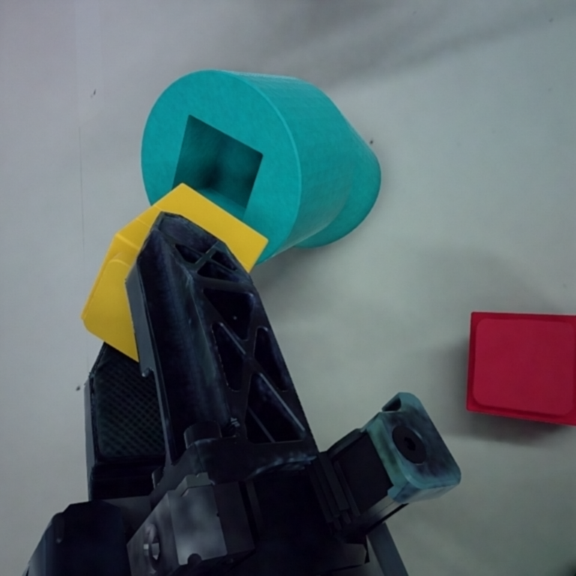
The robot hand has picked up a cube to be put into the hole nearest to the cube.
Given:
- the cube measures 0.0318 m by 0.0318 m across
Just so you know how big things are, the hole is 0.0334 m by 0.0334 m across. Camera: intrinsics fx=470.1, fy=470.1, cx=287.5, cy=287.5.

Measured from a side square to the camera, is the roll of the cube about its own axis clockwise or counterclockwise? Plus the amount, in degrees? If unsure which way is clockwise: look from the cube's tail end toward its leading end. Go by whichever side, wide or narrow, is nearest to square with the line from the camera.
8.8° counterclockwise
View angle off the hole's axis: 37.9°
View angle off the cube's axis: 34.6°
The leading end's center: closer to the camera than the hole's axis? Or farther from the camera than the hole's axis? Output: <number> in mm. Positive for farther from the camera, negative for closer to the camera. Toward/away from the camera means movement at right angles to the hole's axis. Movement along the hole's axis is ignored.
-6.3
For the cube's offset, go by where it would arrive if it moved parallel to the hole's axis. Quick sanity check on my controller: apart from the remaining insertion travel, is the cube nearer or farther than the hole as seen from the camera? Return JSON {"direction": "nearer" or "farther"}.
{"direction": "nearer"}
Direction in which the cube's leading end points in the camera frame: [0.22, -0.50, 0.84]
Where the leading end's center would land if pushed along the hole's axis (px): [245, 231]
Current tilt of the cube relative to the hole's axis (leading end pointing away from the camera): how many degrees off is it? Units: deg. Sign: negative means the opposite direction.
11.3
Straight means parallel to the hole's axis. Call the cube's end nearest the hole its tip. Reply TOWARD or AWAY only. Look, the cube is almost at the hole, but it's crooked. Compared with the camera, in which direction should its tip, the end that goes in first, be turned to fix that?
TOWARD
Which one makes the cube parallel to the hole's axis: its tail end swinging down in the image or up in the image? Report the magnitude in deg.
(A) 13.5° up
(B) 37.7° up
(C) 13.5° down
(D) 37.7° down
A
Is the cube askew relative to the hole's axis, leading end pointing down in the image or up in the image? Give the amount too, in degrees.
13.5° up
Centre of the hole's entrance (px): [213, 177]
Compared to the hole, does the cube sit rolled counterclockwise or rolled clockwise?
Clockwise
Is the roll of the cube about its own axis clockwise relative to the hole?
Yes
